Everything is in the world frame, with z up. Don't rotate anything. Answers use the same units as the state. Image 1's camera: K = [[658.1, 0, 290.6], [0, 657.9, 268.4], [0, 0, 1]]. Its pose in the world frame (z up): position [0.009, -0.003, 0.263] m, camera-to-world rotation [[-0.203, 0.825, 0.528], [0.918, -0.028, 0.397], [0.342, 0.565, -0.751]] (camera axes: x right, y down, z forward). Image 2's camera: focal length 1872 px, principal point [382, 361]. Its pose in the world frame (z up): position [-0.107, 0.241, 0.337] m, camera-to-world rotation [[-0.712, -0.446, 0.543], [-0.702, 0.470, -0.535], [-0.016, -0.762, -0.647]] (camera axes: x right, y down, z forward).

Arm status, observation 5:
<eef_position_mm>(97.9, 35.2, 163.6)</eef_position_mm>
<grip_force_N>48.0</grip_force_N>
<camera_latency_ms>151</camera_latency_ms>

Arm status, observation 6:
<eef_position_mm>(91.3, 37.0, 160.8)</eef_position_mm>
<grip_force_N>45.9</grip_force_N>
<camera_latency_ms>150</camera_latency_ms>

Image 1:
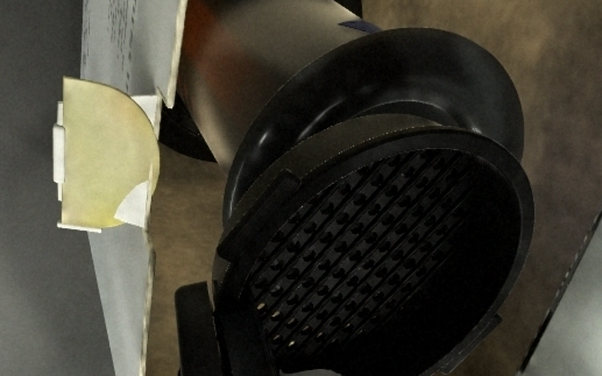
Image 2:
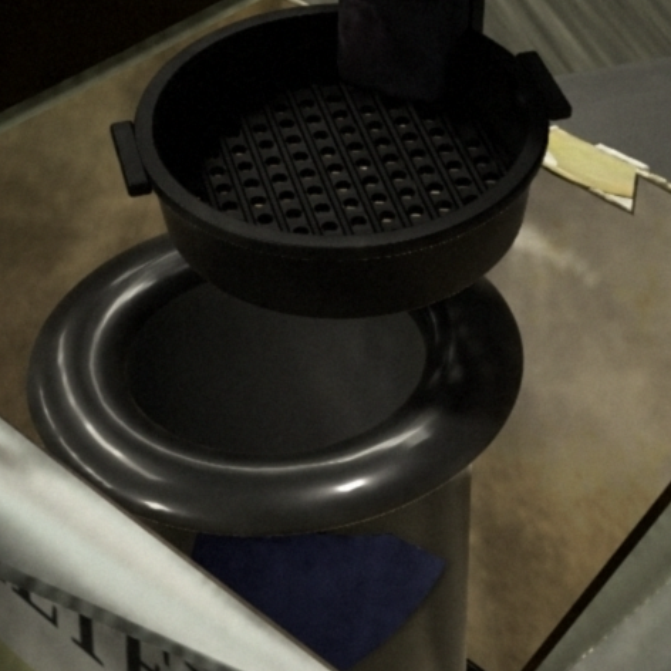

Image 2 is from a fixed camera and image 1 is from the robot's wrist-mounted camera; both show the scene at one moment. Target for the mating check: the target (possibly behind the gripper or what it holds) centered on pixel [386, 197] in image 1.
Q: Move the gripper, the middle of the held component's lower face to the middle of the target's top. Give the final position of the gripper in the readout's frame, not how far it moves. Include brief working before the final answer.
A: Now at (91.3, 37.0, 160.8)
Move by (-3.3, 17.9, -18.0)
x: 91.3 - 3.3 = 88.0
y: 37.0 + 17.9 = 54.9
z: 160.8 - 18.0 = 142.8
Final answer: (88.0, 54.9, 142.8)
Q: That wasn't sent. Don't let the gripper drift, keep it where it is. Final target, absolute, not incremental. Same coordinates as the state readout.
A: (91.3, 37.0, 160.8)
